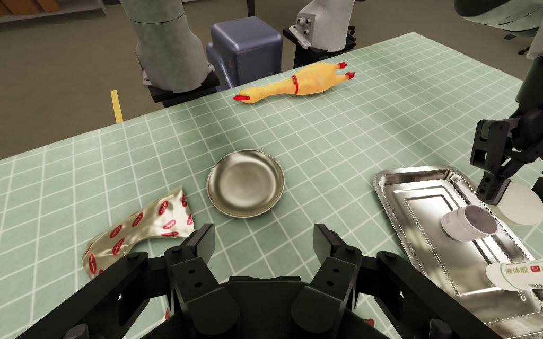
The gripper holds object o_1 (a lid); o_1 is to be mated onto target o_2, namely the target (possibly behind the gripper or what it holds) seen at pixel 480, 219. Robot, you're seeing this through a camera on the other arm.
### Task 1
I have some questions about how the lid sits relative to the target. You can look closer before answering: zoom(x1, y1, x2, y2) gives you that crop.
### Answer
zoom(433, 160, 543, 270)
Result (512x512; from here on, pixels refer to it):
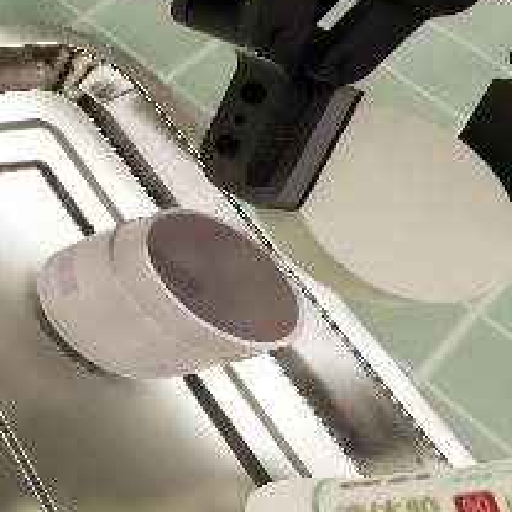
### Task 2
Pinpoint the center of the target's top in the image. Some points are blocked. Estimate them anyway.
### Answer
(221, 274)
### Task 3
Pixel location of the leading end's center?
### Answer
(354, 206)
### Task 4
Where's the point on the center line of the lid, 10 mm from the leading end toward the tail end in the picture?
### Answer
(397, 202)
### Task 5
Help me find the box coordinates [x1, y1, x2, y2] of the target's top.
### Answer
[140, 207, 305, 348]
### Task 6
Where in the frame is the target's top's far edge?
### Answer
(275, 256)
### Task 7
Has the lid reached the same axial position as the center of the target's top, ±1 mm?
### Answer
no
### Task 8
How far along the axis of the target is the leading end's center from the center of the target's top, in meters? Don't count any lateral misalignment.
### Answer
0.0388 m
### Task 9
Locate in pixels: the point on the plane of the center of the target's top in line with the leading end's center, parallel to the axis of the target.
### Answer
(219, 254)
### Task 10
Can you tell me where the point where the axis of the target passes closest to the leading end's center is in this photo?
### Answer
(358, 229)
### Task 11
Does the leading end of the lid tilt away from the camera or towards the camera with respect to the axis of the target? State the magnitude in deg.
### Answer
away, 11.0°
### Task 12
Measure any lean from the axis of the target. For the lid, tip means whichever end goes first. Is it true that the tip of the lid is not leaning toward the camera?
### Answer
Yes
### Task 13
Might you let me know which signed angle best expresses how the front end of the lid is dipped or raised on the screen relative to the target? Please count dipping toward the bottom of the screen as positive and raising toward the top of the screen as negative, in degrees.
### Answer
-13.9°
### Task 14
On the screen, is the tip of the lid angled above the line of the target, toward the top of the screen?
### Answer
Yes
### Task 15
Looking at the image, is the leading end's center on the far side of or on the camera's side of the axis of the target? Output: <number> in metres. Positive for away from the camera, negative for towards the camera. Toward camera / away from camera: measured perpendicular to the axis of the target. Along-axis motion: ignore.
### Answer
0.0056
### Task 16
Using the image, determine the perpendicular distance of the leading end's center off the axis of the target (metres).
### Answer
0.0079 m
